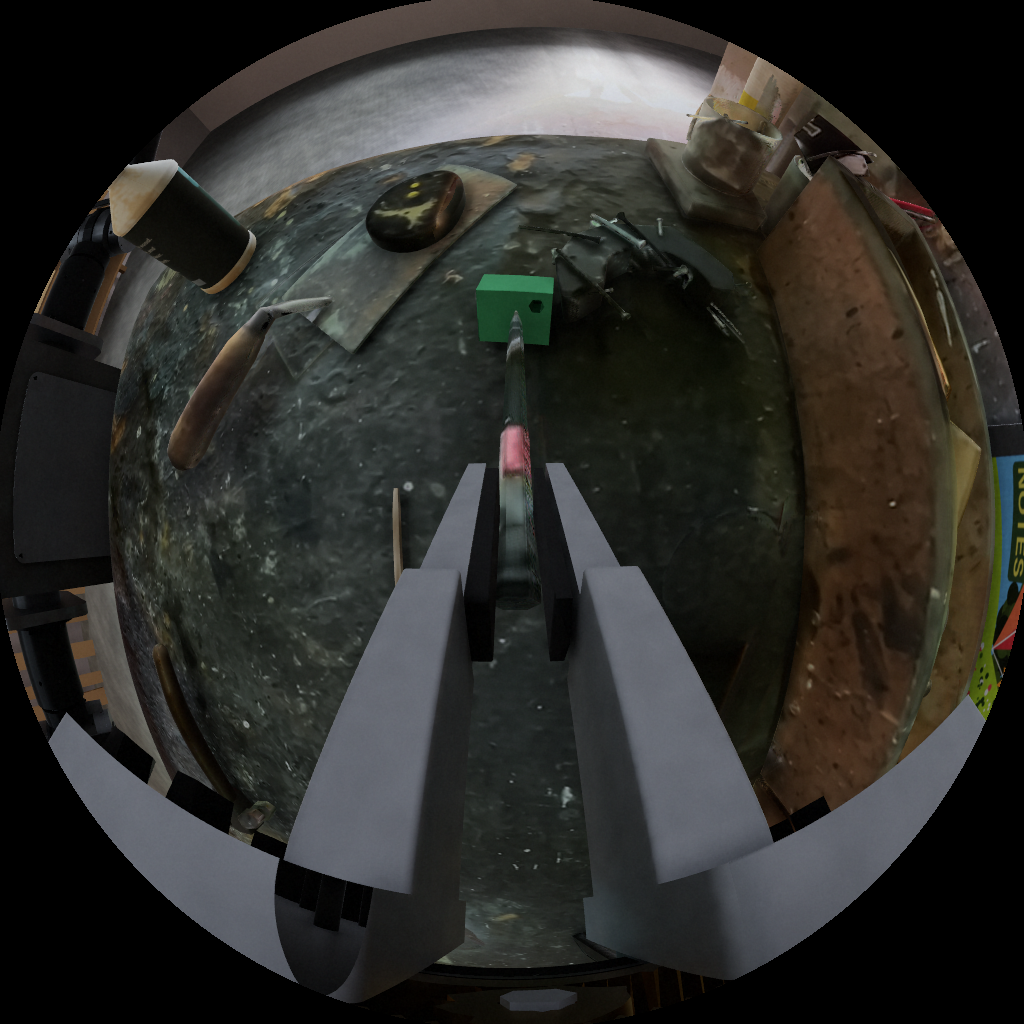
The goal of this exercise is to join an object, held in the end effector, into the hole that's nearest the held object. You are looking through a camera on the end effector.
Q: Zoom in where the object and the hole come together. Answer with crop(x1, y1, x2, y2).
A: crop(470, 270, 570, 370)
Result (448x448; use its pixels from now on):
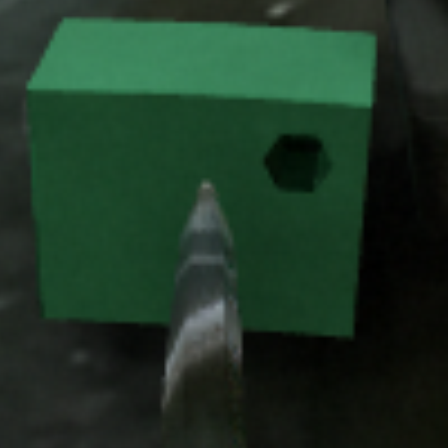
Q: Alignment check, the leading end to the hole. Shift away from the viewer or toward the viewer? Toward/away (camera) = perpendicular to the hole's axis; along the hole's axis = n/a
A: away
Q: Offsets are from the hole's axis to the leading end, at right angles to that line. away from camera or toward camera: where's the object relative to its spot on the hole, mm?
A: toward camera, 2.9 mm
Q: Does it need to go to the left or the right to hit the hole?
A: right
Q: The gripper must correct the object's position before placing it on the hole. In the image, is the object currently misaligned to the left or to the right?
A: To the left
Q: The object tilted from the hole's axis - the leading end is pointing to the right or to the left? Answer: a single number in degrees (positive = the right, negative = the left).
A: -6
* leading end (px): (206, 186)
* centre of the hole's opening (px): (297, 163)
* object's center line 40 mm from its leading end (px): (207, 394)
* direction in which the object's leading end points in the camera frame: [0.01, -0.85, 0.53]
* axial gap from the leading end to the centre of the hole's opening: 16.2 mm
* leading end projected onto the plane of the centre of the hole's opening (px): (221, 126)
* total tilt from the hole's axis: 6°
